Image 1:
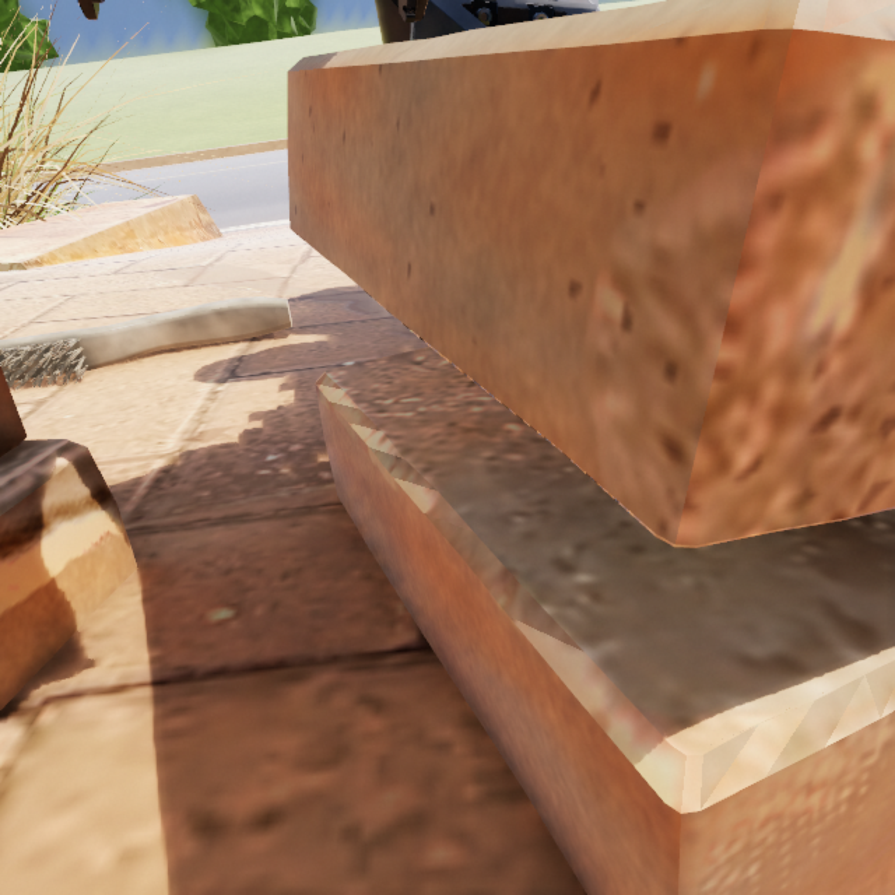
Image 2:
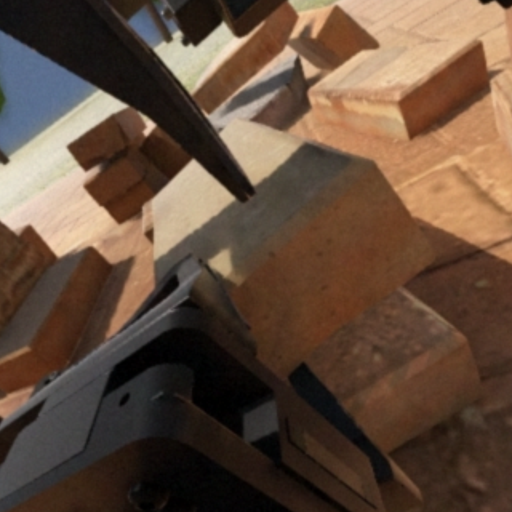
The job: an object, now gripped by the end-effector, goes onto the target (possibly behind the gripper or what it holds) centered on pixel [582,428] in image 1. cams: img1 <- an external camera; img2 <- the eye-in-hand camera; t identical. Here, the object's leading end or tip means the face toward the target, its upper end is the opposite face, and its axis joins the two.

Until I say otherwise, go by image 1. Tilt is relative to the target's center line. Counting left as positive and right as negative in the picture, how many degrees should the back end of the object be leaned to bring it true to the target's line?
10°
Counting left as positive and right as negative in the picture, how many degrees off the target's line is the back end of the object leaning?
-10°
